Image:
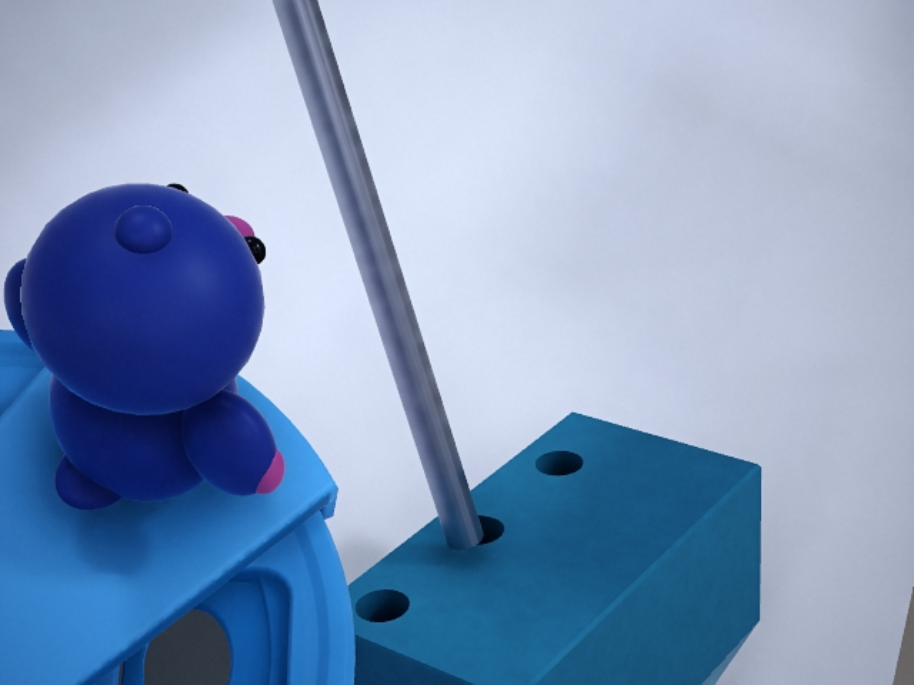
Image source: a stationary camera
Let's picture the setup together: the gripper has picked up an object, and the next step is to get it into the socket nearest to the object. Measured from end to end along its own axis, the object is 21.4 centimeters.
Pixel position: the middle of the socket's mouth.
[476, 529]

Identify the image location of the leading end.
[465, 540]

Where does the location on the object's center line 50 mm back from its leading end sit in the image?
[387, 258]

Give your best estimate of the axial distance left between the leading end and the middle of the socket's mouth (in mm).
3.1 mm

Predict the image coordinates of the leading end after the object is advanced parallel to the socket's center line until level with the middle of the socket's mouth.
[467, 556]

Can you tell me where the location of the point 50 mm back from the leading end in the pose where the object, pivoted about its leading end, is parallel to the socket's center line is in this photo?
[440, 252]

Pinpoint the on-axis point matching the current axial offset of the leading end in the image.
[475, 513]

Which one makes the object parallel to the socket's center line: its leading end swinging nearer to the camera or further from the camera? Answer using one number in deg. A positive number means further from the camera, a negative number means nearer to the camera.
1

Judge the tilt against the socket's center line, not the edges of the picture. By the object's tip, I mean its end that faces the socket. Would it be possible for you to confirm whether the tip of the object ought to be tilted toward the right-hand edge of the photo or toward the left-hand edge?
It ought to be tilted toward the left-hand edge.

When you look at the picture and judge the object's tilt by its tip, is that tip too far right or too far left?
The tip is too far right.

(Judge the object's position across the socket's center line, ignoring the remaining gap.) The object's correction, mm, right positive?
1.9 mm

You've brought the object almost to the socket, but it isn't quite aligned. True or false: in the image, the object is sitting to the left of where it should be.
True

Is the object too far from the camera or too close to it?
Too close to the camera, by 7.5 mm.

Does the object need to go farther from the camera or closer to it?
Farther from the camera, by 7.5 mm.
